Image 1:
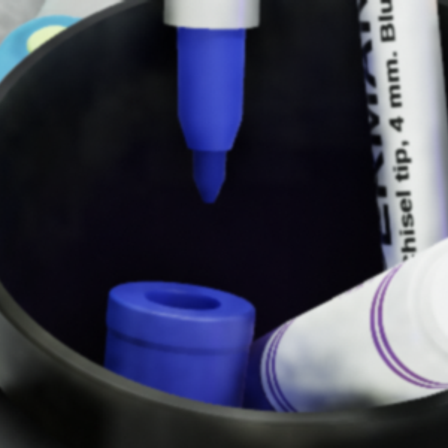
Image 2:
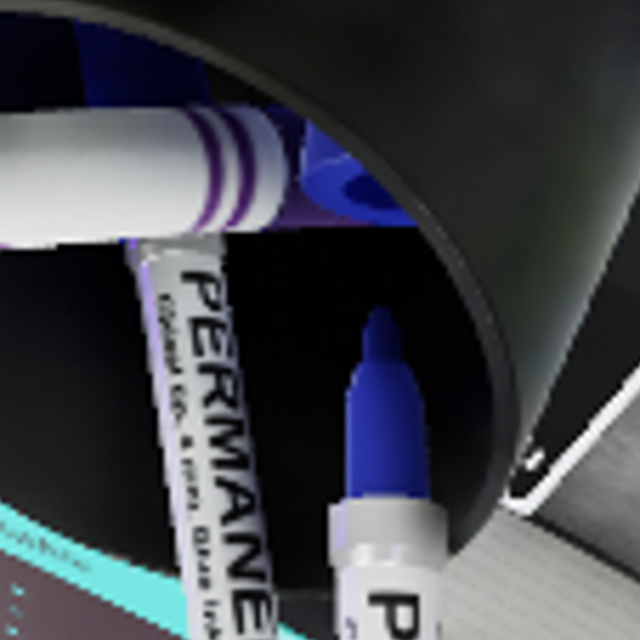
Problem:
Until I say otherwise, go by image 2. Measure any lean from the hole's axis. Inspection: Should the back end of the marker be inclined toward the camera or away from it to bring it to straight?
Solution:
The back end should be inclined 2° away from the camera.

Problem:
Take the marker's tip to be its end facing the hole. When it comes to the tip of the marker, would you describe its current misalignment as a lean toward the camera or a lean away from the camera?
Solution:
Away

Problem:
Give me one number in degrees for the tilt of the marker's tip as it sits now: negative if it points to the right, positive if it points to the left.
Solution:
+6°

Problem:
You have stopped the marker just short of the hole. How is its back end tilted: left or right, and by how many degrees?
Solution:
Right, 6°

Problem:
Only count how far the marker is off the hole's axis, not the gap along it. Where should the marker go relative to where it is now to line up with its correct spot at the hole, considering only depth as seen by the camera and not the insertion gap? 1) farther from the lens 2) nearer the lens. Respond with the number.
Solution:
2

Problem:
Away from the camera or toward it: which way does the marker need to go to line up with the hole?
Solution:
toward

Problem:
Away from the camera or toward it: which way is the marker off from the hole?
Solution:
away
